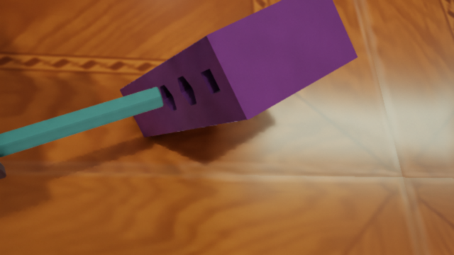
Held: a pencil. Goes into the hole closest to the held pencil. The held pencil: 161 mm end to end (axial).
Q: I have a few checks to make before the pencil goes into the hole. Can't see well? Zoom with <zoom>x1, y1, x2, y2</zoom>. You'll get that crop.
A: <zoom>80, 10, 240, 170</zoom>
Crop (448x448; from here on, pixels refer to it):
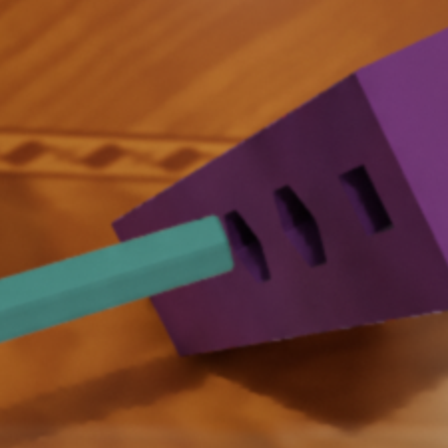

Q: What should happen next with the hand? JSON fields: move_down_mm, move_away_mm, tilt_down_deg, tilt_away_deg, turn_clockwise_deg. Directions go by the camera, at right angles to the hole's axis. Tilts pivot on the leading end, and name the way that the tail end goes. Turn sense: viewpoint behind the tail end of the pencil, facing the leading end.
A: {"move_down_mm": 2.8, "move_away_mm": -0.1, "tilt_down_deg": 10, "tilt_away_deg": -9, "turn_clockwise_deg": 0}
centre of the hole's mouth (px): (299, 226)
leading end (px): (224, 242)
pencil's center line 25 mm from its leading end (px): (43, 297)
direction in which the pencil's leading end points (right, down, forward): [0.92, -0.31, 0.25]
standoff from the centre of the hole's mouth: 11 mm
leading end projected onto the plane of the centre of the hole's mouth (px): (290, 209)
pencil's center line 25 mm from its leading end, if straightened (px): (59, 325)
